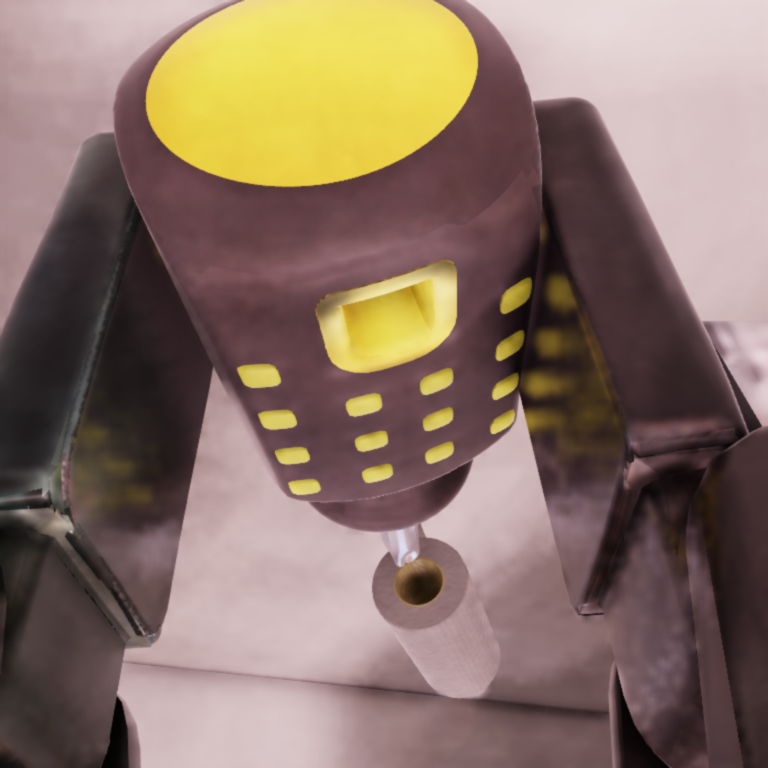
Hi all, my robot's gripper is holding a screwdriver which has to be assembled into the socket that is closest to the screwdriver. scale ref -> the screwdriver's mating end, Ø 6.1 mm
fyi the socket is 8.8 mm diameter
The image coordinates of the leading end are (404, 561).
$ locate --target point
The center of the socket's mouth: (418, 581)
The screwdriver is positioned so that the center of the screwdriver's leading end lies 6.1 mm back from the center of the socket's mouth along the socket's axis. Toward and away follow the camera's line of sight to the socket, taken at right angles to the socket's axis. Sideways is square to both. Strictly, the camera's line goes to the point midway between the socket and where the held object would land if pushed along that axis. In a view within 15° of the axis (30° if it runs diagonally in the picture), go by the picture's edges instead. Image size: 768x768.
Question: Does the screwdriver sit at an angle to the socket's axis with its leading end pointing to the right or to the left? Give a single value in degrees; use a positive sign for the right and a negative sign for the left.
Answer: -6

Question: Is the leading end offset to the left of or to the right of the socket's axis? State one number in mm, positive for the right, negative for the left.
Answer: -0.4

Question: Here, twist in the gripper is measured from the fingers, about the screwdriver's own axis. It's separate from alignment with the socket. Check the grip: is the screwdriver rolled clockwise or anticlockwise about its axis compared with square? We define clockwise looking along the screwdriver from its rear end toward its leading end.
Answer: anticlockwise

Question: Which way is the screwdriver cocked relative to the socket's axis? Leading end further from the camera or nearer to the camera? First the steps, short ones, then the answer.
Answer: If it were straight, the screwdriver would be seen about 29° from end-on
It's seen about 20° from end-on
Its rear end leans 29 - 20 = 9° nearer to the camera, so its leading end points further from the camera
So: further

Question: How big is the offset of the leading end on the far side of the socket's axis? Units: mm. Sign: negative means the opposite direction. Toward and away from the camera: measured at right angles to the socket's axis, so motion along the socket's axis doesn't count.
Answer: 1.7

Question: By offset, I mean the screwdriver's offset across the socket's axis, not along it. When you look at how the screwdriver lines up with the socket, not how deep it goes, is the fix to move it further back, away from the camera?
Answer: No

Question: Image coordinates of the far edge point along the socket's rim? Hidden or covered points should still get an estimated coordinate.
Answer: (408, 562)

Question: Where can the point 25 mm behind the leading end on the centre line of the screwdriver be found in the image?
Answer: (394, 504)

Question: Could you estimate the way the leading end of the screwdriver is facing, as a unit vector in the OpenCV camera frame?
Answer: [0.09, 0.53, 0.84]

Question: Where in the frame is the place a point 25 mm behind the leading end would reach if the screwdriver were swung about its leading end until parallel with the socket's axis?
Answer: (365, 490)

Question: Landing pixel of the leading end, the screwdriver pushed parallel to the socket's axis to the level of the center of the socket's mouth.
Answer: (412, 575)
